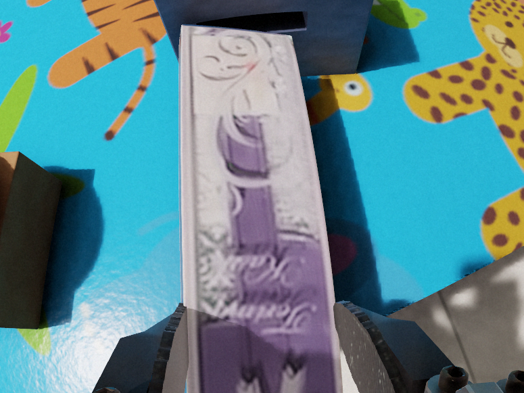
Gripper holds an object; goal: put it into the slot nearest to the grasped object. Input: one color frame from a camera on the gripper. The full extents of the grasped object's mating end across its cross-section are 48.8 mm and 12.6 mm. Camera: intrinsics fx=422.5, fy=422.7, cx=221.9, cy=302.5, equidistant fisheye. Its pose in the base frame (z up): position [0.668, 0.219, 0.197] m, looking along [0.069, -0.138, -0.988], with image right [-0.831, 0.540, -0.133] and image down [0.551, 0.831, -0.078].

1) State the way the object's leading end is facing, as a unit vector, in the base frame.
[-0.48, -0.87, -0.13]
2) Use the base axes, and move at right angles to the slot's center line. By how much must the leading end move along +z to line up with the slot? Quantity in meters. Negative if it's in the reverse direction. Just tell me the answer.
0.000
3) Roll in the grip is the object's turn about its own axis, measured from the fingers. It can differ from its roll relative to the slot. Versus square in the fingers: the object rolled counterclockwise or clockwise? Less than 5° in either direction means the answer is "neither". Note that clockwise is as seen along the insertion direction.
clockwise
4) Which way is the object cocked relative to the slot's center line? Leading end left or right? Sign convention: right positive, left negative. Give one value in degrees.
1
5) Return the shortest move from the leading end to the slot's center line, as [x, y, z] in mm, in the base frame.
[-6.6, 3.6, 0.1]
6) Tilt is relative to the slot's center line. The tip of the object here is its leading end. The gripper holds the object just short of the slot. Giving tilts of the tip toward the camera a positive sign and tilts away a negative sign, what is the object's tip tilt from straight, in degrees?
-8°
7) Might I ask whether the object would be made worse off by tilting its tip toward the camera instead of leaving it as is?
No
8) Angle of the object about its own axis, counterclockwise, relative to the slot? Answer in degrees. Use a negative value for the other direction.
-18
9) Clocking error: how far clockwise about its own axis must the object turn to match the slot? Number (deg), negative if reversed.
-18
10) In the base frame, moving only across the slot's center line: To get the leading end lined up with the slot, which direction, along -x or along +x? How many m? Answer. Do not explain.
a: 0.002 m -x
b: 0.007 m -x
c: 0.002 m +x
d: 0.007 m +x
b
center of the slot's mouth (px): [251, 25]
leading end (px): [235, 37]
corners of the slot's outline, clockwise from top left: [191, 23], [307, 10], [306, 30], [197, 42]
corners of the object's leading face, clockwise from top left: [181, 23], [292, 35], [284, 52], [179, 42]
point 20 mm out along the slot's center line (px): [256, 58]
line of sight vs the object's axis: 42°
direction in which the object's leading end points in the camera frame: [-0.05, -0.98, 0.22]
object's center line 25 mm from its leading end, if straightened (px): [241, 80]
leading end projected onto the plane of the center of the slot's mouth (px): [234, 27]
